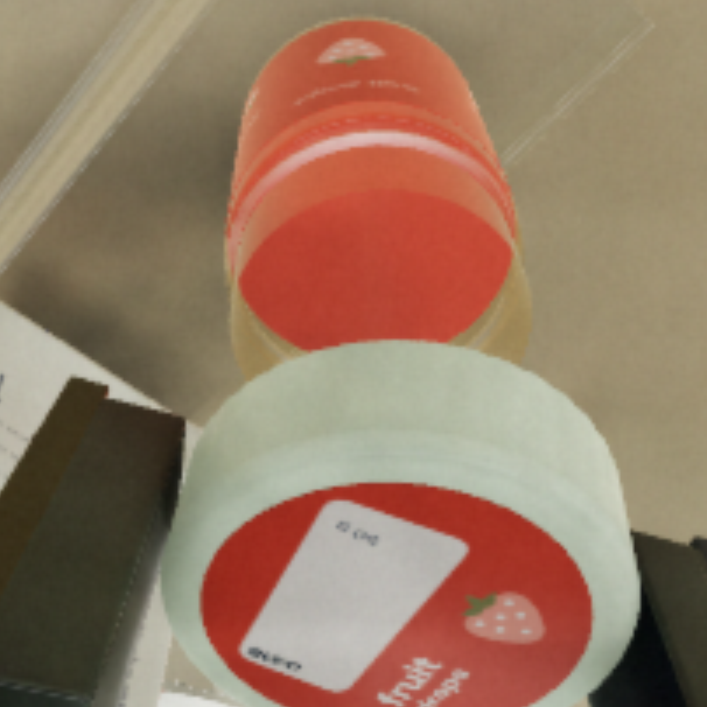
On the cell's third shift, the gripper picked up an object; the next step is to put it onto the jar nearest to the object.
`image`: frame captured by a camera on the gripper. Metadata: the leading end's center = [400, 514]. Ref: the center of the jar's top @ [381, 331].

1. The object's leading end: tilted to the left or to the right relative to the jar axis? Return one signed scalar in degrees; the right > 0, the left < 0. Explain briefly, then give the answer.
Leading end at [400, 514]
10 mm back along its center line: [397, 573]
If it were straight, that would be at [407, 573]
The difference has a component of 9.8 px to the left
At about 8.3 px/mm, that's 9.8 / 8.3 = 1.2 mm
Its back end leans asin(1.2 / 10) = 7° that way, so its leading end points to the right
Answer: 7
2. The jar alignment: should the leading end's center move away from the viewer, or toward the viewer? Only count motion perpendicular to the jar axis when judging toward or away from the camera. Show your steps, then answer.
Leading end at [400, 514], jar at [381, 331]
Gap along the axis ≈ 35.9 mm
Pushed straight on, it lands at [381, 354]
Its miss has a component of 22.9 px away from the viewer
Scale that way ≈ 5.23 px/mm
Offset = 22.9 / 5.23 = 4.4 mm
Answer: Toward
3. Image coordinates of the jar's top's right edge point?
[534, 312]
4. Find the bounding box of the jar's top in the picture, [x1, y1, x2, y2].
[230, 192, 532, 446]
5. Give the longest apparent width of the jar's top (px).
304
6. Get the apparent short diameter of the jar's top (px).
254
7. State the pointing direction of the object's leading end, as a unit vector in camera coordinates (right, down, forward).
[0.06, -0.63, 0.78]
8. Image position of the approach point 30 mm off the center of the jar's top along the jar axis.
[398, 458]
